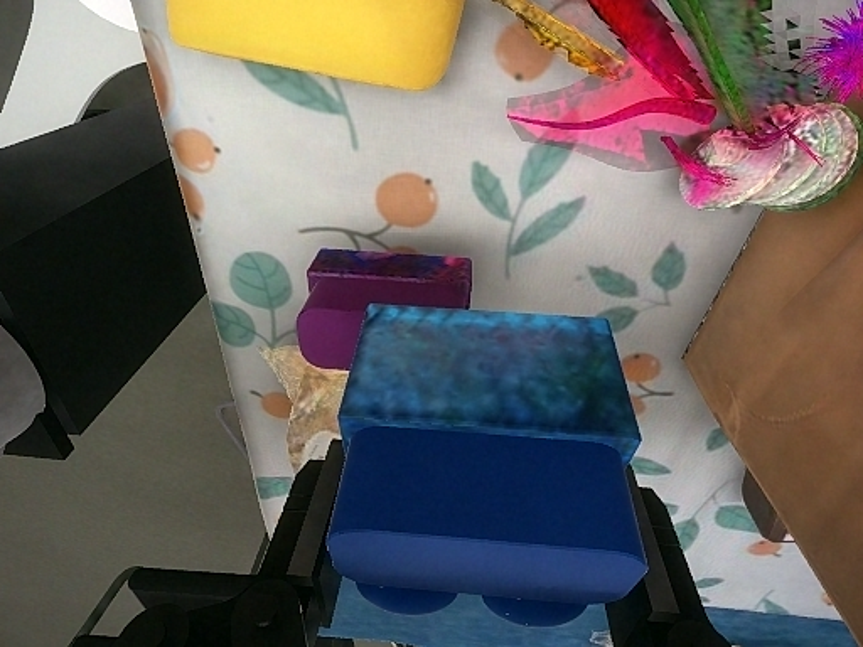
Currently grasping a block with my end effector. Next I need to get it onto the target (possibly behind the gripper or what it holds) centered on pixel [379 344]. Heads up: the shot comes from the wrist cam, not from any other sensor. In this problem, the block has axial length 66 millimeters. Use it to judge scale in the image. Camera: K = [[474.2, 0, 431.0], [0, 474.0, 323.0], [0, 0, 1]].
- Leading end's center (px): (477, 387)
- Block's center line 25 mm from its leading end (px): (476, 461)
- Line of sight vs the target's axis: 39 deg
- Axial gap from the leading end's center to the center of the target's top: 24.1 mm
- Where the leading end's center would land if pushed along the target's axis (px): (477, 339)
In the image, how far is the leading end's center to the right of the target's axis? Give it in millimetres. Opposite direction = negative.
33.3
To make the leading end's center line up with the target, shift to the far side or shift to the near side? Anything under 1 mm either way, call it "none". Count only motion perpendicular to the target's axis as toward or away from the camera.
Far side
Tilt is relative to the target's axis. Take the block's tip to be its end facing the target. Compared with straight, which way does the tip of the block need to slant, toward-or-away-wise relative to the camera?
Away from the camera
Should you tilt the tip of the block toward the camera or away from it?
away
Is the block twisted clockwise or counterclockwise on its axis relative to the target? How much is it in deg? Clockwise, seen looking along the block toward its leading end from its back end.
1 deg counterclockwise
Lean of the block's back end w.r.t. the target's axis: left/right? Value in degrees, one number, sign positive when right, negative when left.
1
